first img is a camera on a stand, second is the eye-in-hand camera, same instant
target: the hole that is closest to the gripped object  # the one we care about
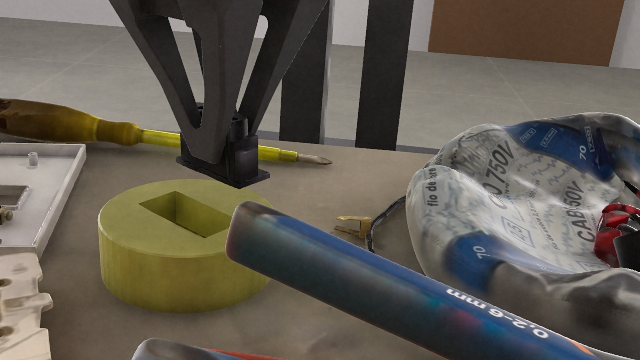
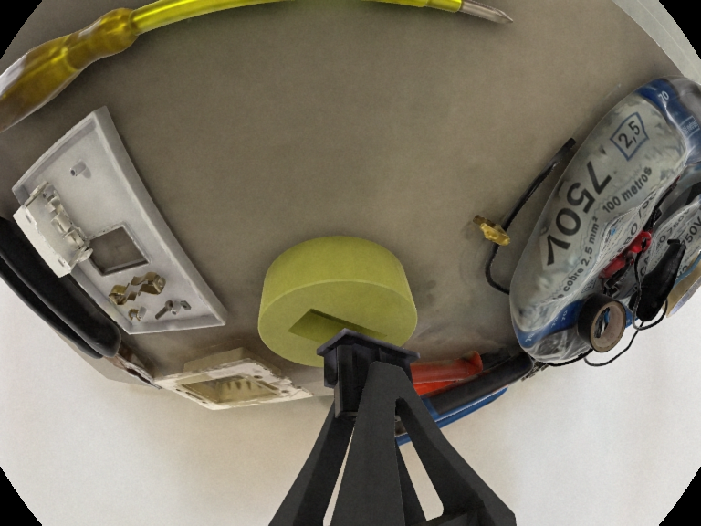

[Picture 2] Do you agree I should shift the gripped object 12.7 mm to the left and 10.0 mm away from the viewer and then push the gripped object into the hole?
Yes. It's already straight, so go ahead.
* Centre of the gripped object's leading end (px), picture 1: (221, 170)
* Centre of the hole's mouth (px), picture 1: (188, 212)
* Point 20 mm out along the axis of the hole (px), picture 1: (188, 169)
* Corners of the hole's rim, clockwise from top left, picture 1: (136, 204), (175, 190), (242, 222), (203, 238)
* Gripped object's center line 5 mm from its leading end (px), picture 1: (221, 159)
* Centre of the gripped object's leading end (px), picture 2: (370, 352)
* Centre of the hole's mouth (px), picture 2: (338, 334)
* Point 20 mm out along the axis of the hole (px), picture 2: (341, 373)
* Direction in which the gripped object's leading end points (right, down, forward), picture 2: [-0.08, -0.68, 0.72]
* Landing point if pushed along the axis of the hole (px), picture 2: (365, 319)
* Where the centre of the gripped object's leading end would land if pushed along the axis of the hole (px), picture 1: (221, 204)
